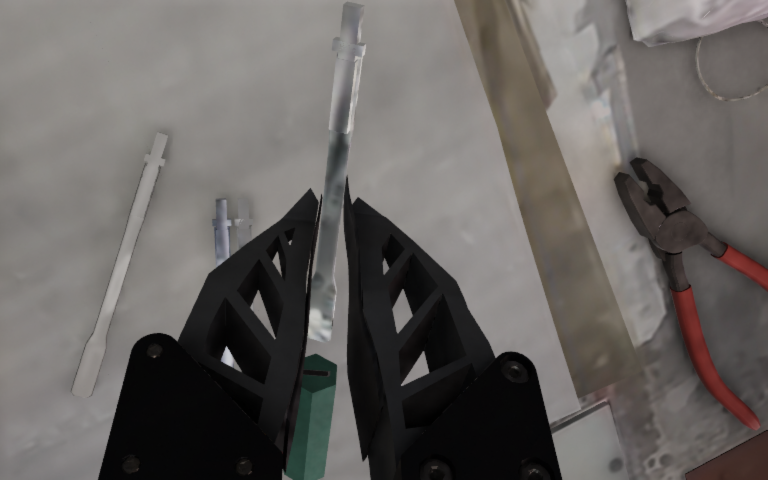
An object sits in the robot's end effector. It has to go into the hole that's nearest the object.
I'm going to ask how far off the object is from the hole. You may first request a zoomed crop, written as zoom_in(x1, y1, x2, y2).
zoom_in(220, 240, 400, 420)
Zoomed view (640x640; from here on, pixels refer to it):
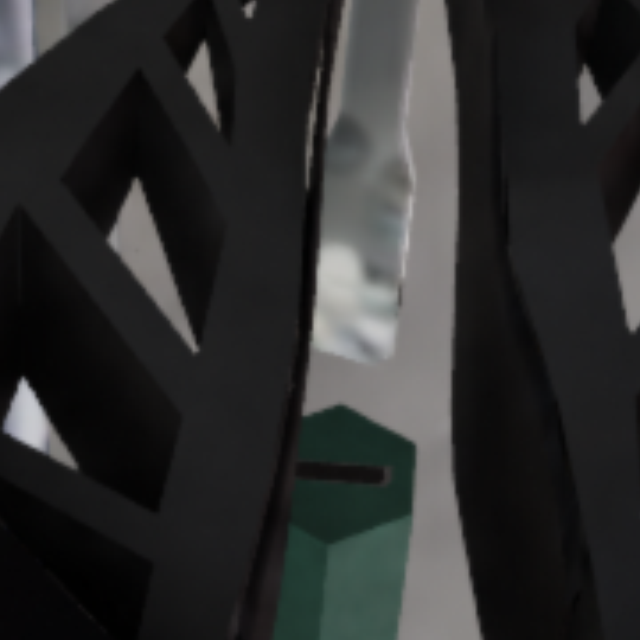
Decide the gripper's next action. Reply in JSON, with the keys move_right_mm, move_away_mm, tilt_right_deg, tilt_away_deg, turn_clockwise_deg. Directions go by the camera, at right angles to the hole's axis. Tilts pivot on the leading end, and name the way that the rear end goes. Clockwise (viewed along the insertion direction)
{"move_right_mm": 0.2, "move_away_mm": 4.0, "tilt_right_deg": -1, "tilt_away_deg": -4, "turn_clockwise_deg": -17}
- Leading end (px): (344, 354)
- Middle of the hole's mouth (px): (335, 472)
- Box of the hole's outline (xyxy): [286, 460, 384, 483]
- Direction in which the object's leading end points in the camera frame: [-0.14, 0.82, 0.56]
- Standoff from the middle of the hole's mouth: 1.92 cm
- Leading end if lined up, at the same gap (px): (350, 318)
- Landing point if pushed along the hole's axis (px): (329, 508)
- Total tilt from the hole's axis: 4 degrees
